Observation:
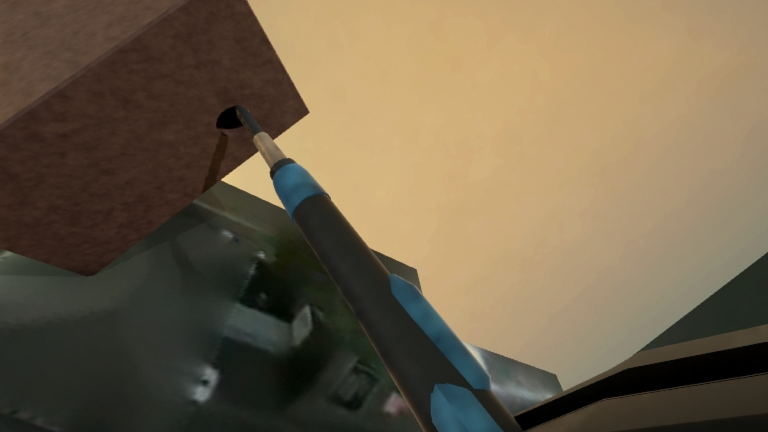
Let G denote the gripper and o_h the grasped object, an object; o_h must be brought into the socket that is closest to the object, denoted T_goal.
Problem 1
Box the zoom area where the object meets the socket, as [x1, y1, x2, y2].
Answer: [180, 60, 320, 200]
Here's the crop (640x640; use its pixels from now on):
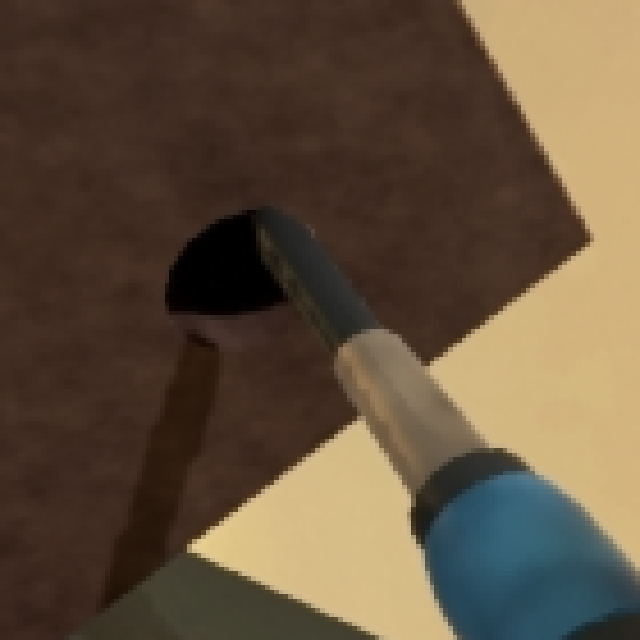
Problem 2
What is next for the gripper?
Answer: Tilt the object's back end 2.5 degrees right, pivoting on its leading end. Move the object 4 mm left and 5 mm farther from the camera. Then slide it straight in.
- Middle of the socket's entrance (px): (246, 282)
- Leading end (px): (264, 214)
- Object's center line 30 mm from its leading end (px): (470, 500)
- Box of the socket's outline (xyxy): [163, 210, 325, 351]
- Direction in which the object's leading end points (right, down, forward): [-0.57, -0.69, 0.45]
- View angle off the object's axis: 40.7 degrees
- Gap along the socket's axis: 2 mm
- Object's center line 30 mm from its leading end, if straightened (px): (492, 492)
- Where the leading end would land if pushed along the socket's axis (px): (253, 200)
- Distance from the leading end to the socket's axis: 7 mm
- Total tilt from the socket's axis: 2.8 degrees
